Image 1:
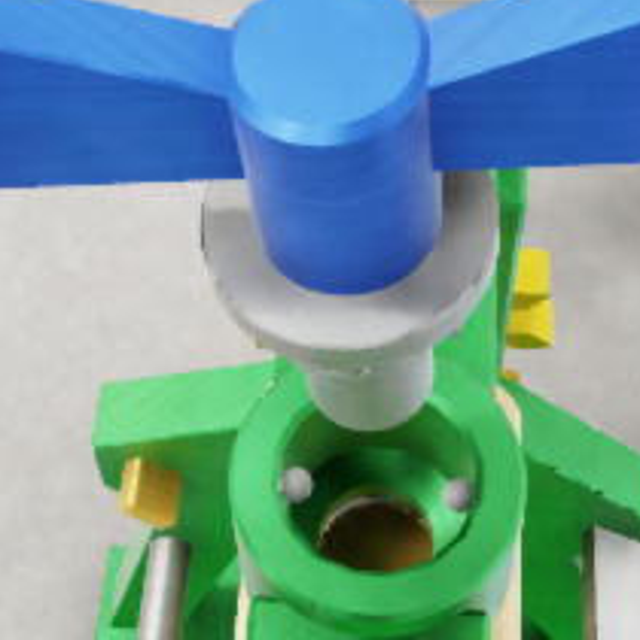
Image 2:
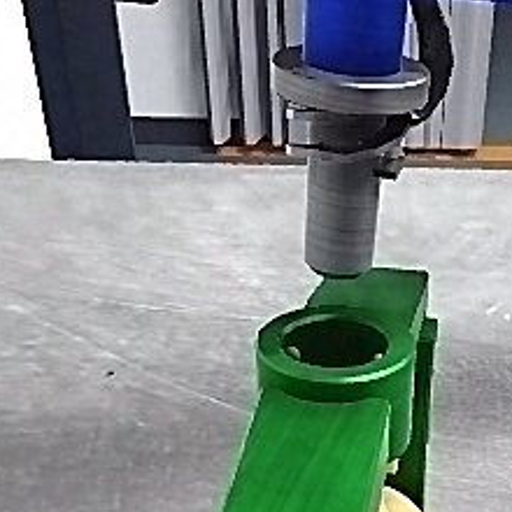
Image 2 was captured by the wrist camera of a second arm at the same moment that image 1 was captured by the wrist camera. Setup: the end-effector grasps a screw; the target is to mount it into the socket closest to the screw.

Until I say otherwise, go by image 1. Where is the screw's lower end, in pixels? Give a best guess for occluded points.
x=371, y=379
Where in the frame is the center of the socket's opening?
x=377, y=473
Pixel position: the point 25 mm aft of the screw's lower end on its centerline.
x=352, y=246
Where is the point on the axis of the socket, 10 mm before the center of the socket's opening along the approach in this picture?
x=378, y=430
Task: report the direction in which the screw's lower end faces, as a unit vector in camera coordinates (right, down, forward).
[0.08, 0.58, 0.81]
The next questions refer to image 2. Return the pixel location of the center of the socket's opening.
x=335, y=340
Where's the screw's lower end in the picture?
x=337, y=269
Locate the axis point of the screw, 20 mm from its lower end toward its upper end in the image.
x=346, y=140
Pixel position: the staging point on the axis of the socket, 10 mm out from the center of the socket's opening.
x=335, y=285
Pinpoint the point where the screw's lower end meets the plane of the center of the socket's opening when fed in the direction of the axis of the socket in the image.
x=337, y=348
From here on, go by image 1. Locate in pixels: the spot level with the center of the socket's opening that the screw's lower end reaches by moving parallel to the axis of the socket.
x=369, y=443
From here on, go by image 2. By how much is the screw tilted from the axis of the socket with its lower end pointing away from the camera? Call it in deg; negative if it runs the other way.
-1
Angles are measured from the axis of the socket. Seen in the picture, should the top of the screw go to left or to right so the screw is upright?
left
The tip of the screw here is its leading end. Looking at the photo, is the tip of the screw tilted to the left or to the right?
To the left.
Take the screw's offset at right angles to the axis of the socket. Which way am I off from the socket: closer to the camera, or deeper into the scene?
Closer to the camera.
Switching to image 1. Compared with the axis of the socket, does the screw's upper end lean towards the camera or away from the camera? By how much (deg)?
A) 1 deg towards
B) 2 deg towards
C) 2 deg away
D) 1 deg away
B
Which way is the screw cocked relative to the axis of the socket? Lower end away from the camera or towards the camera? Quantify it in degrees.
2 deg away
